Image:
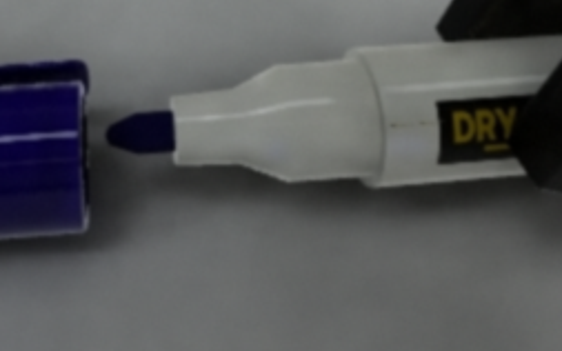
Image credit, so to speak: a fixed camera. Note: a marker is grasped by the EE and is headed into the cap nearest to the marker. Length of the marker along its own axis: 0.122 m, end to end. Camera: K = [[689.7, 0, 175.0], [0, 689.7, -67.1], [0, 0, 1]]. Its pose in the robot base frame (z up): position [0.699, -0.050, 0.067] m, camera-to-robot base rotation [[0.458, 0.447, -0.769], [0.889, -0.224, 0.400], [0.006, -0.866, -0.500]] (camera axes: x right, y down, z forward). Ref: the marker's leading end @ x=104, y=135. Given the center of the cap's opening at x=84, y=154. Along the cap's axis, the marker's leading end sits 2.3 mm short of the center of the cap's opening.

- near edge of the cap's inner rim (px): x=81, y=155
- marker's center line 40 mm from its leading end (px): x=458, y=108
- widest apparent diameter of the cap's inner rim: 126 px
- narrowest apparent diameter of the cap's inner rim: 6 px
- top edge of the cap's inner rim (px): x=82, y=92
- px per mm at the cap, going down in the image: 9.5
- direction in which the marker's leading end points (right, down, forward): [-1.00, 0.05, -0.08]
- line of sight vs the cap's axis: 87°
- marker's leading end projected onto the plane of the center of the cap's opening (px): x=83, y=137
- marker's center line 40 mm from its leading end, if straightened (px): x=456, y=111
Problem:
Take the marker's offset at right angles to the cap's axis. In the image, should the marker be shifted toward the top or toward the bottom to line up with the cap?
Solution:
Toward the bottom
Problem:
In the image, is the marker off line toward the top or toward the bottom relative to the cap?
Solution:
Toward the top
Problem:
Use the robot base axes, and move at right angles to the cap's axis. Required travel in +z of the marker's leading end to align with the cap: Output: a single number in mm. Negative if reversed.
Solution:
-2
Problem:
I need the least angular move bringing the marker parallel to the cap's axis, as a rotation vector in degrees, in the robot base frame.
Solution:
[-1, 0, 0]
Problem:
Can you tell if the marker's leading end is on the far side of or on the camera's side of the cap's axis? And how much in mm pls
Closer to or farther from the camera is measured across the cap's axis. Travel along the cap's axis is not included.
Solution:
Hard to tell from this view: somewhere between 11 mm to the camera's side and 9 mm to the far side. A closer look or another angle would help.
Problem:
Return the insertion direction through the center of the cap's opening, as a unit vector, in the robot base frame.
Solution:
[-0.36, -0.93, 0.00]
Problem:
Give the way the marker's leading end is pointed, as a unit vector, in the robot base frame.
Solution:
[-0.37, -0.93, -0.01]
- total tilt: 1°
